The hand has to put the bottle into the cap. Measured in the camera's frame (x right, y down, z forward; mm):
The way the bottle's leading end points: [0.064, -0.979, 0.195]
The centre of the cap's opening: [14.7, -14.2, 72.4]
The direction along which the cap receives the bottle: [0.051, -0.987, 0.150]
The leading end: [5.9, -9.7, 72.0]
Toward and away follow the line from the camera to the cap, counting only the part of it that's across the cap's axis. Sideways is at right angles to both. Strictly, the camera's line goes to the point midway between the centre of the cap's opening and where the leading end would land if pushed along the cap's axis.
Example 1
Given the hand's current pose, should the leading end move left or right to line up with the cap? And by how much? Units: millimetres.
8.5 mm right
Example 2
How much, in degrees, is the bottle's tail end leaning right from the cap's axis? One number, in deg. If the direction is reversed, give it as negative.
0
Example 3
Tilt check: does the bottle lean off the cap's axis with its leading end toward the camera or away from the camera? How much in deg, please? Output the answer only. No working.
3 deg away
